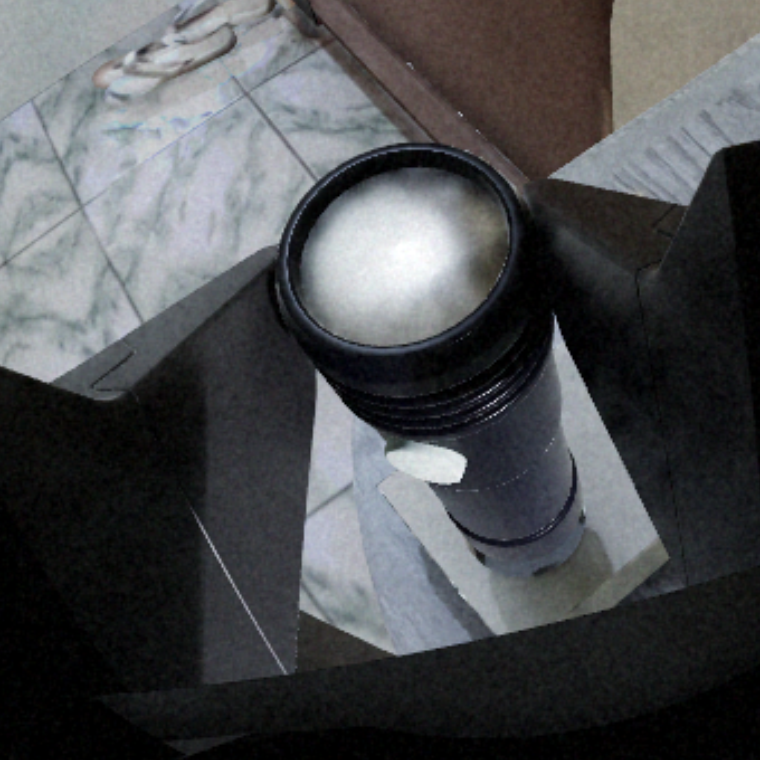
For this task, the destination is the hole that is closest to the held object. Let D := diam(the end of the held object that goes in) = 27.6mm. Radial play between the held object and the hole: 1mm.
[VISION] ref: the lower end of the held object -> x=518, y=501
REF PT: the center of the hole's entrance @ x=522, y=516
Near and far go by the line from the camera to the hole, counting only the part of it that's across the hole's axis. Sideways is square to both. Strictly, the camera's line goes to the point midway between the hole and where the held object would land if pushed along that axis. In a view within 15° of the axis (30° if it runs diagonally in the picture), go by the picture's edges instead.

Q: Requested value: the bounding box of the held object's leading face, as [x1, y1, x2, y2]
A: [454, 441, 582, 563]
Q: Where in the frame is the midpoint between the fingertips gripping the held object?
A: x=402, y=256
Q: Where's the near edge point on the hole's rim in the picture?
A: x=547, y=572
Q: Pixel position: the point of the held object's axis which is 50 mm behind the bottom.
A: x=478, y=418
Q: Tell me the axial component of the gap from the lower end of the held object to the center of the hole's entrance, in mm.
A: 21 mm
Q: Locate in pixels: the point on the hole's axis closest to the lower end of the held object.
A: x=511, y=492
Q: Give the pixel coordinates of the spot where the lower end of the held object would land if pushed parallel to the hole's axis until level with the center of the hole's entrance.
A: x=528, y=524
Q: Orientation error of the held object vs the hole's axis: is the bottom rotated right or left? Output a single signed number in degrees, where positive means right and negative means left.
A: 1
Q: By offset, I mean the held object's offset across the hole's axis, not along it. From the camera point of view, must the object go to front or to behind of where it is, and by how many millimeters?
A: To behind, 2 mm
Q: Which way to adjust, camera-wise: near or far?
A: Far.
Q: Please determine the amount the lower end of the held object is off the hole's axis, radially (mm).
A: 2 mm
